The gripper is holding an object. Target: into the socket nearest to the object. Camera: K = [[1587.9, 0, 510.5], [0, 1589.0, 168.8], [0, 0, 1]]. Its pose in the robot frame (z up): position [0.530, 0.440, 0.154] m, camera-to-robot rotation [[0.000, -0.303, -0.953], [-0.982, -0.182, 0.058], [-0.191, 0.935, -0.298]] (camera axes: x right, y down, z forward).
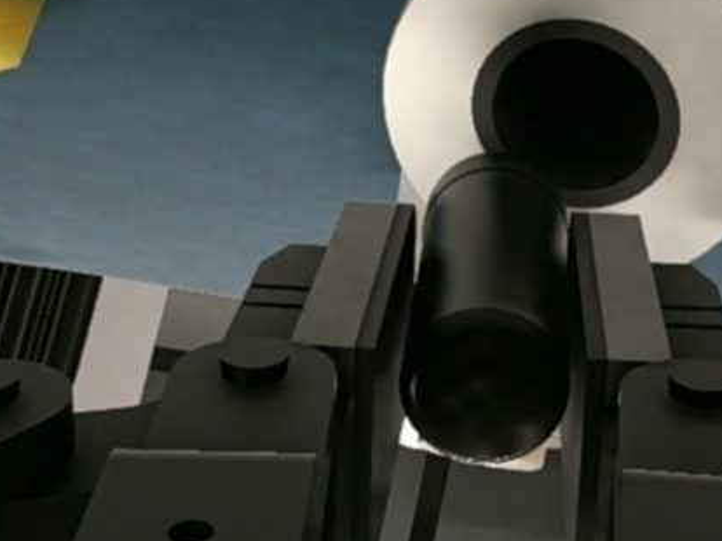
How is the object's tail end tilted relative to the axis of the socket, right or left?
right
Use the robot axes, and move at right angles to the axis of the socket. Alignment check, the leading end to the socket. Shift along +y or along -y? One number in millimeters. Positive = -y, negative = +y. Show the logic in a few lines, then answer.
Move right ≈ 3.7 mm, along [-0.10, -0.98, 0.18]
Move farther from the camera ≈ -11.2 mm, along [-0.74, 0.20, 0.65]
y: 3.7 × -0.98 + -11.2 × 0.2 = -5.9 mm
Answer: 5.9
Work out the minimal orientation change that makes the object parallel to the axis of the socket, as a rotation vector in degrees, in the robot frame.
[-6, -13, 7]
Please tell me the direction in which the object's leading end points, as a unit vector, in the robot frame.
[-0.81, 0.10, -0.57]
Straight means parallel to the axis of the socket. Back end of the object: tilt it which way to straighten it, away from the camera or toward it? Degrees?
Away from the camera, 14°
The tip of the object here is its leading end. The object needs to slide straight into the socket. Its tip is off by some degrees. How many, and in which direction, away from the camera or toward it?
14 degrees, away from the camera.
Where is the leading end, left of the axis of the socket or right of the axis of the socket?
left
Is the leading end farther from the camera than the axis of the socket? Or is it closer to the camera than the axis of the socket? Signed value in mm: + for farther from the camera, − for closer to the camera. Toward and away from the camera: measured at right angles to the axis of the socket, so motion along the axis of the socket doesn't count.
11.2
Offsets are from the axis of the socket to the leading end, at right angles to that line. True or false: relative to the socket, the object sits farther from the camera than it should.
True
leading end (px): (496, 218)
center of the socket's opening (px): (574, 116)
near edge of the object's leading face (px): (520, 154)
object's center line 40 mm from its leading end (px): (485, 371)
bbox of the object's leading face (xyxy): [425, 150, 567, 284]
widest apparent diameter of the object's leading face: 142 px
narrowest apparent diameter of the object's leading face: 133 px
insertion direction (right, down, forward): [0.21, -0.48, 0.85]
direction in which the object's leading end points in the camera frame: [0.02, -0.31, 0.95]
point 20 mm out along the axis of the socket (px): (540, 204)
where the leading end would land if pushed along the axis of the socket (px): (512, 182)
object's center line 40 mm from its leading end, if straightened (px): (401, 440)
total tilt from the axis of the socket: 16 deg
